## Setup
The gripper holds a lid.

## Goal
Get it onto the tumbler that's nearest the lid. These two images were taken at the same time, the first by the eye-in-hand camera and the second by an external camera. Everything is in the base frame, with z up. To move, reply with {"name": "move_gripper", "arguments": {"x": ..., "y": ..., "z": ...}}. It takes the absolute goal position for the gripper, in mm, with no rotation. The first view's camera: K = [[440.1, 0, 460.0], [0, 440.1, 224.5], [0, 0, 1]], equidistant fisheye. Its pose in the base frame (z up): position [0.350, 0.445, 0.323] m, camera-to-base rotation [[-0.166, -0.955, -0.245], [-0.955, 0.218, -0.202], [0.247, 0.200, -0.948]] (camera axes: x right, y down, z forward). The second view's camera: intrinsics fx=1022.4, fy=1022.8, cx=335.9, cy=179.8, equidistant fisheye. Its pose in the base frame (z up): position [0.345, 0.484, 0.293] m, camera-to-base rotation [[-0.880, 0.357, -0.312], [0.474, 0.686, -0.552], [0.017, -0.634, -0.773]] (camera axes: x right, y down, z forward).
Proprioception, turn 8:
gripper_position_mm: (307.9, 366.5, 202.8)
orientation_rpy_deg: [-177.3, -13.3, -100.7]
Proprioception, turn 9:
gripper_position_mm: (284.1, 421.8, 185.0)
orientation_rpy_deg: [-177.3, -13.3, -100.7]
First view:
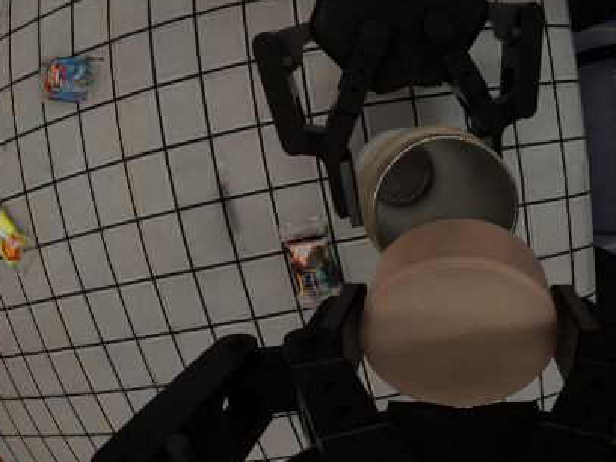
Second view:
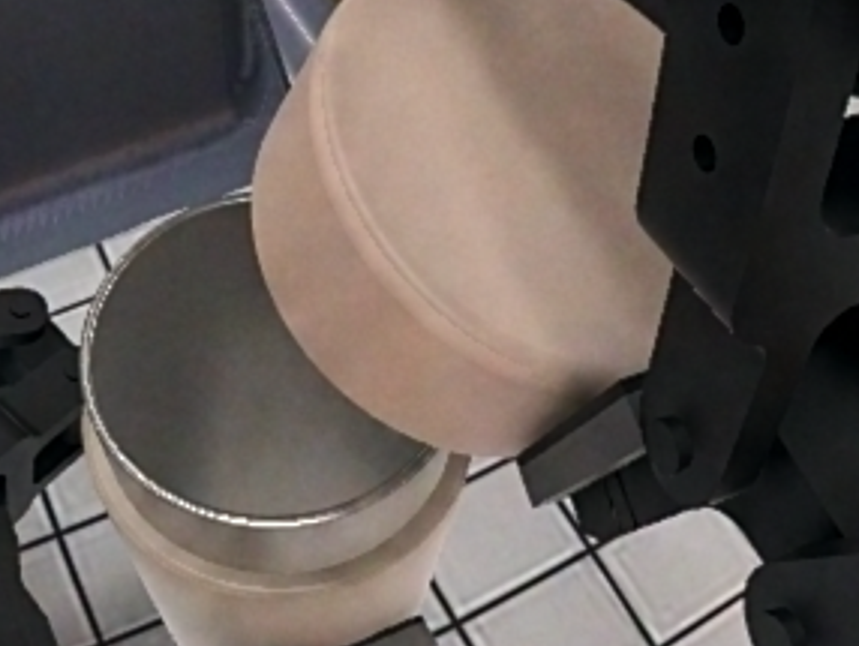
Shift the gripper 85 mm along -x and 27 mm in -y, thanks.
{"name": "move_gripper", "arguments": {"x": 199.1, "y": 394.8, "z": 185.0}}
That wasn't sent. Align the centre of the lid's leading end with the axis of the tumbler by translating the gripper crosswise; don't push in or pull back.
{"name": "move_gripper", "arguments": {"x": 313.1, "y": 417.6, "z": 185.0}}
